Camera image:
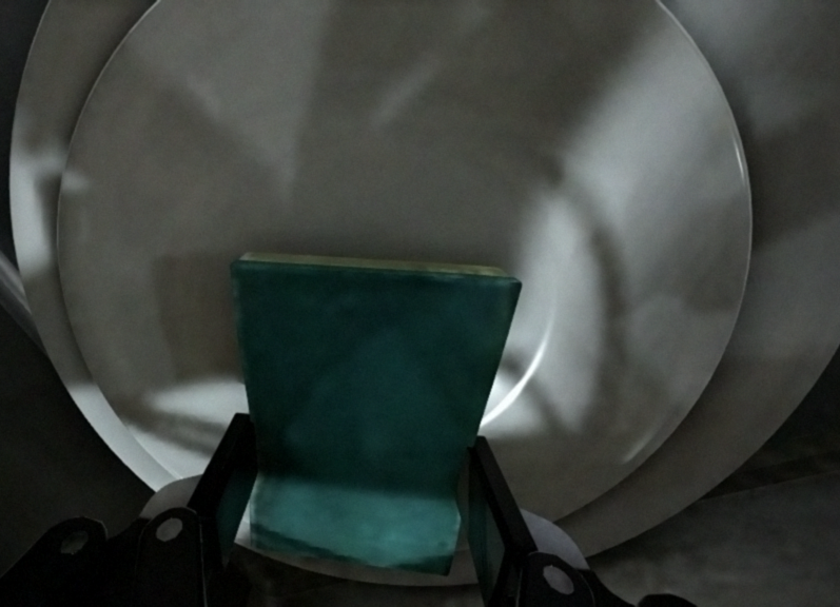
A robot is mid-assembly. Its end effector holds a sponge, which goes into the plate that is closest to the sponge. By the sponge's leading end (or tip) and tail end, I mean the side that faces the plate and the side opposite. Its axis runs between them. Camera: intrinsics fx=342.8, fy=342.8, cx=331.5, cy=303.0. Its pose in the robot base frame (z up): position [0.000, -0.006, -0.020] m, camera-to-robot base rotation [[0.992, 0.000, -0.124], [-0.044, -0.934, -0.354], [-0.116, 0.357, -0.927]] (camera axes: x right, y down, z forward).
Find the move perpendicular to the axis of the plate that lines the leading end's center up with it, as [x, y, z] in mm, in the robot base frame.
[2.2, 29.1, 0.0]
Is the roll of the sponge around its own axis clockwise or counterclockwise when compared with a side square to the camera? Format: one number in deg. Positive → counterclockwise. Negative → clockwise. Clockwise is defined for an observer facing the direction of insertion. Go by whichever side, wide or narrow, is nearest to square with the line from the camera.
-2
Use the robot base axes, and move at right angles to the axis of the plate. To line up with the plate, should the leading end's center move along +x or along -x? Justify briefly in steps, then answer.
Move right ≈ 0.0 mm, along [1.00, -0.07, 0.00]
Move farther from the camera ≈ -29.2 mm, along [-0.07, -1.00, 0.00]
x: 0.0 × 1.0 + -29.2 × -0.07 = 2.0 mm
Answer: +x
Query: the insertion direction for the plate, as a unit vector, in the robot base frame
[0.00, 0.00, -1.00]
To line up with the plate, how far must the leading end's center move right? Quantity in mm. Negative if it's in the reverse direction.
0.0
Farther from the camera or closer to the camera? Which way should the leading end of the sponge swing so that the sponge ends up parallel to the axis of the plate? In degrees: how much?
farther, 1°
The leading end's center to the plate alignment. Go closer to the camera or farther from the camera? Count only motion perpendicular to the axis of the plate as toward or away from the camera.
closer
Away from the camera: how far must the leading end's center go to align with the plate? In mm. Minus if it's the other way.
-29.2
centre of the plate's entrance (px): x=363, y=338
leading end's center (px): x=357, y=417
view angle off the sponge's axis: 40°
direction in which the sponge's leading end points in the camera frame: [0.09, -0.37, 0.92]
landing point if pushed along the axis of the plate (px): x=357, y=410
